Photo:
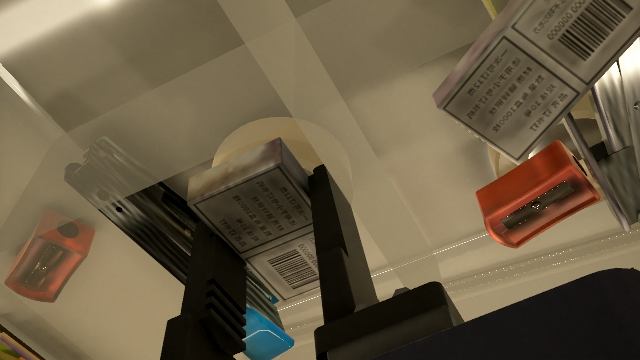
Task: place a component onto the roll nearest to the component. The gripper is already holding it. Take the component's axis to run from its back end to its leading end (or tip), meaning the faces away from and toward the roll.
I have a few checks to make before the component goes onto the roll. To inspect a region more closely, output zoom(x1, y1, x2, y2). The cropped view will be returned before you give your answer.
zoom(120, 10, 470, 360)
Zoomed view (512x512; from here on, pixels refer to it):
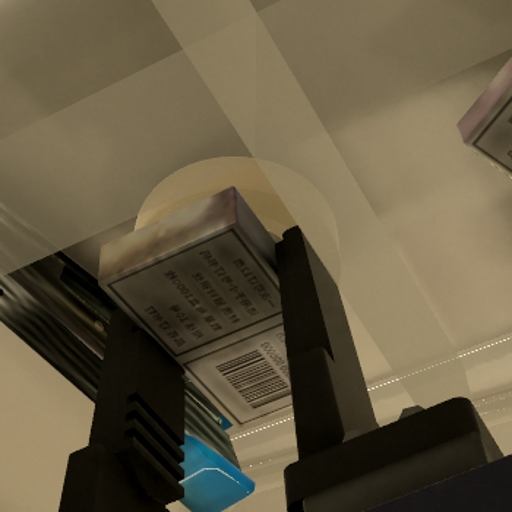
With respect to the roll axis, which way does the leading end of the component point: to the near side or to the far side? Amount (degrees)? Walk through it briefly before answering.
If it were straight, the component would be seen about 42° from end-on
It's seen about 46° from end-on
Its back end leans 46 - 42 = 4° to the far side, so its leading end points to the near side
So: Near side, 4°
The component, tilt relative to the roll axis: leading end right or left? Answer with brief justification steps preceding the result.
Leading end at (234, 298)
10 mm back along its center line: (236, 335)
If it were straight, that would be at (233, 333)
The difference has a component of 3.2 px right
At about 5.21 px/mm, that's 3.2 / 5.21 = 0.6 mm
Its back end leans asin(0.6 / 10) = 3° that way, so its leading end points left
So: Left
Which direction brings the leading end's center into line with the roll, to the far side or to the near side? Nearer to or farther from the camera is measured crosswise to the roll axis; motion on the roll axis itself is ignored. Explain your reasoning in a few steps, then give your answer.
Leading end at (234, 298), roll at (235, 275)
Gap along the axis ≈ 19.0 mm
Pushed straight on, it lands at (235, 239)
Its miss has a component of 35.8 px to the near side
Scale that way ≈ 3.52 px/mm
Offset = 35.8 / 3.52 = 10.2 mm
So: Far side
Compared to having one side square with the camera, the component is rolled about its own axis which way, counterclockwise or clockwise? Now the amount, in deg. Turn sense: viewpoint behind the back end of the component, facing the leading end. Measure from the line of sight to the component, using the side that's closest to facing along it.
Counterclockwise, 27°
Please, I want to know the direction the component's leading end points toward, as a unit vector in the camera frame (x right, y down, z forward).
[-0.09, -0.68, 0.73]
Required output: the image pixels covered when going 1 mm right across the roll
4.5
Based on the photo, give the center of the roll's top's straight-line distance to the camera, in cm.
21.6 cm
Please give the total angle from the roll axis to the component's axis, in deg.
5°
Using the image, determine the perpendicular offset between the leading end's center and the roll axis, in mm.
10.2 mm
